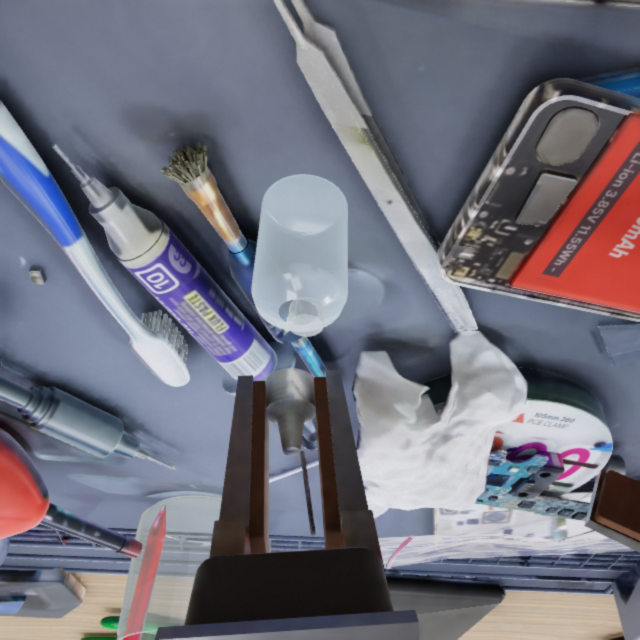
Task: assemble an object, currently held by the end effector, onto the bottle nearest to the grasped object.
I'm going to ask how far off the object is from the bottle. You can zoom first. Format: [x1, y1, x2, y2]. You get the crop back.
[120, 250, 390, 520]
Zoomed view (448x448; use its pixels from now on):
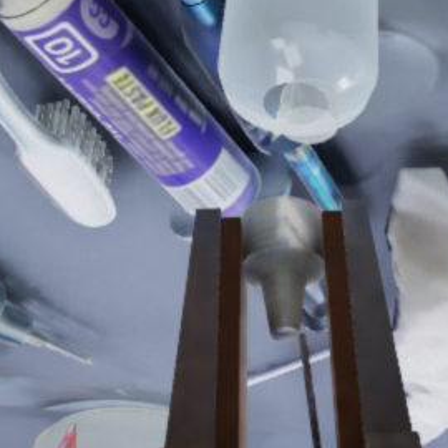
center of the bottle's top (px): [308, 125]
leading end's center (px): [282, 220]
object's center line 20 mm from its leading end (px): [284, 335]
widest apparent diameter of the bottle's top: 59 px
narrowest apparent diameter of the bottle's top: 37 px
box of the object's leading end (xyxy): [241, 196, 324, 244]
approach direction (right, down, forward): [0.02, -0.77, 0.64]
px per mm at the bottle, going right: 6.1
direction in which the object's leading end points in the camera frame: [-0.04, -0.76, 0.64]
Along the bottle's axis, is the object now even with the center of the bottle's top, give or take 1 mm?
no
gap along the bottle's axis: 17.7 mm
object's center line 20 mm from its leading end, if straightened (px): [276, 335]
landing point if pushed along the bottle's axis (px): [287, 132]
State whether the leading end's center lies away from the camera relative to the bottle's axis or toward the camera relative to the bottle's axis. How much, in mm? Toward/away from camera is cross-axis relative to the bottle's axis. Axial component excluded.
1.9 mm away
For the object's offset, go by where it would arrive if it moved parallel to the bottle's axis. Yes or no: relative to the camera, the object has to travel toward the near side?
Yes
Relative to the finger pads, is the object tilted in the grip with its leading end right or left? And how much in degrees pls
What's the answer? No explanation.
1° right
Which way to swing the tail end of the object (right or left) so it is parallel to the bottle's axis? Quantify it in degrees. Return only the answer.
3° left
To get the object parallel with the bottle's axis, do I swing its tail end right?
no
